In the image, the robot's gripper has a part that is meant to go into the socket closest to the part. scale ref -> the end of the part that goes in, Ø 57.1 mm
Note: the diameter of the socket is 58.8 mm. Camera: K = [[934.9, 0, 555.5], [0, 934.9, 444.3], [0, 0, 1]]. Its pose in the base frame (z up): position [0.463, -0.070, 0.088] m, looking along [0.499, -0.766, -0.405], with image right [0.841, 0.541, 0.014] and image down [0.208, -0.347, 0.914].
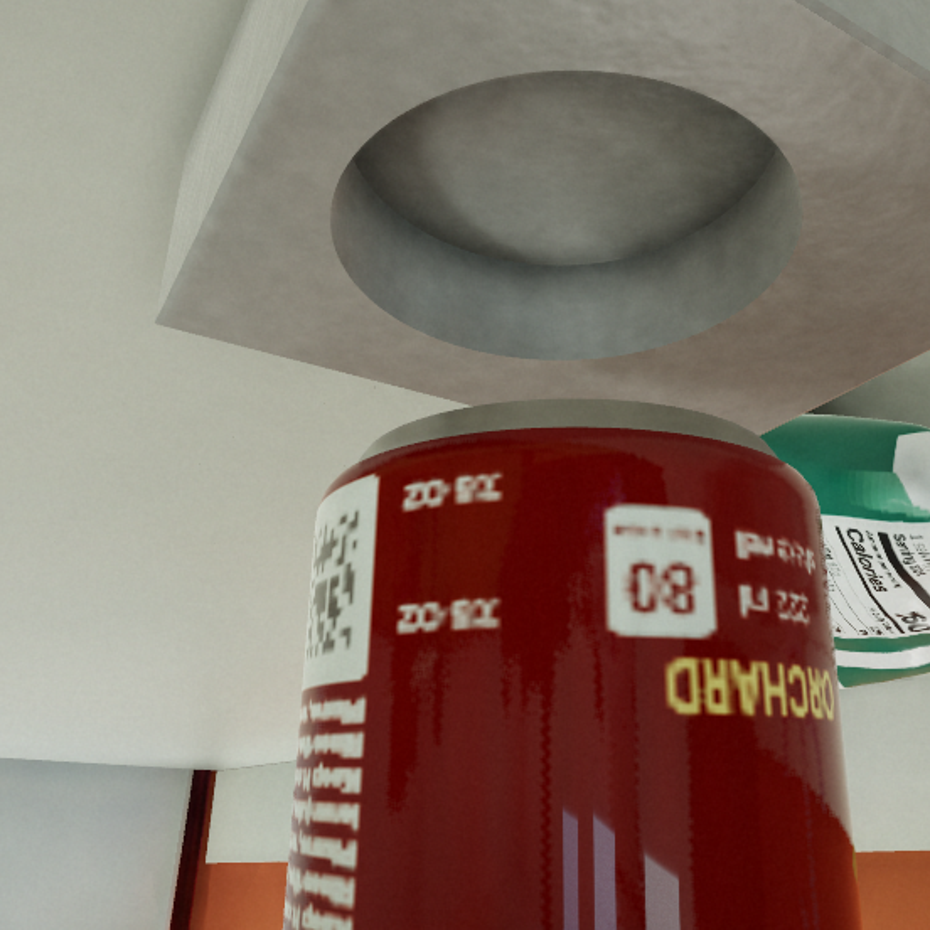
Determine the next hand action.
Tilt the part's back end 5 deg closer to the camera, pivoting on its leading end. Move the part 4 mm closer to the camera. Then slide it straight in.
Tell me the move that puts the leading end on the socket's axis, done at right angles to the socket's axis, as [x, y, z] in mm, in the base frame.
[-1.9, 3.7, 0.0]
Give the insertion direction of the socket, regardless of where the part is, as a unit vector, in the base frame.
[0.00, 0.00, -1.00]
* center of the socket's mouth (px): (566, 247)
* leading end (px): (567, 470)
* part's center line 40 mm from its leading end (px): (571, 833)
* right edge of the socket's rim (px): (797, 242)
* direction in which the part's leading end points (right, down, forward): [-0.01, -0.95, 0.32]
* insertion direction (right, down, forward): [-0.01, -0.91, 0.40]
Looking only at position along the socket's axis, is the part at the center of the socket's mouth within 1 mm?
no
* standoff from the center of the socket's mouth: 29 mm
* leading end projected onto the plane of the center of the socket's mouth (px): (563, 266)
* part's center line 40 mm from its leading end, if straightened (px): (574, 833)
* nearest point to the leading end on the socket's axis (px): (570, 456)
